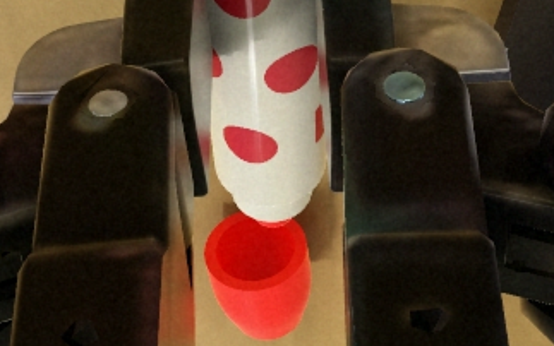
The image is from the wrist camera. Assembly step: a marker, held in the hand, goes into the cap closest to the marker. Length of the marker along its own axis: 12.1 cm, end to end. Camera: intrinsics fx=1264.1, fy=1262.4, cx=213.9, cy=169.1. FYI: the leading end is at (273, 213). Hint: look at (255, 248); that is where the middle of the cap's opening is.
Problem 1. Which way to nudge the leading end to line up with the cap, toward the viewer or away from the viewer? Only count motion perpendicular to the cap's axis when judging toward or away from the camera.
Away
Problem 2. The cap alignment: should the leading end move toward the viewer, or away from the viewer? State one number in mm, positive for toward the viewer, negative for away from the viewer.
-2.0
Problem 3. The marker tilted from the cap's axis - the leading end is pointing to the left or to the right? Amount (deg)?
4° left
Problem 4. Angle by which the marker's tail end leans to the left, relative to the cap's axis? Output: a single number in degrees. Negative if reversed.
-4
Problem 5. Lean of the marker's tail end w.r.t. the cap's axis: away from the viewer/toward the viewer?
Toward
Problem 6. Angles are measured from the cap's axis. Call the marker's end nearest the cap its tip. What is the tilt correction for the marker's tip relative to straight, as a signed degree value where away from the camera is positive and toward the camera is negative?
-7°
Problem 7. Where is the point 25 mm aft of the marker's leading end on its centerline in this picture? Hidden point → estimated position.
(268, 121)
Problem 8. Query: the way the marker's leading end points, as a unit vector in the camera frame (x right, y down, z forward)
[0.07, 0.56, 0.82]
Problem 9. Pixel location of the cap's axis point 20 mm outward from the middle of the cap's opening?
(238, 171)
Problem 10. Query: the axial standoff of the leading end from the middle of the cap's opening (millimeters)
10.5
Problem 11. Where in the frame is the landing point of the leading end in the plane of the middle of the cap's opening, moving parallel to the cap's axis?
(281, 253)
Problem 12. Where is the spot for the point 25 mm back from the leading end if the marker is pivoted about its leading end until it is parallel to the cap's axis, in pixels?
(252, 107)
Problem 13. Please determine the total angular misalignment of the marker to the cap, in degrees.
8
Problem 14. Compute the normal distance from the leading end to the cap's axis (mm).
4.6
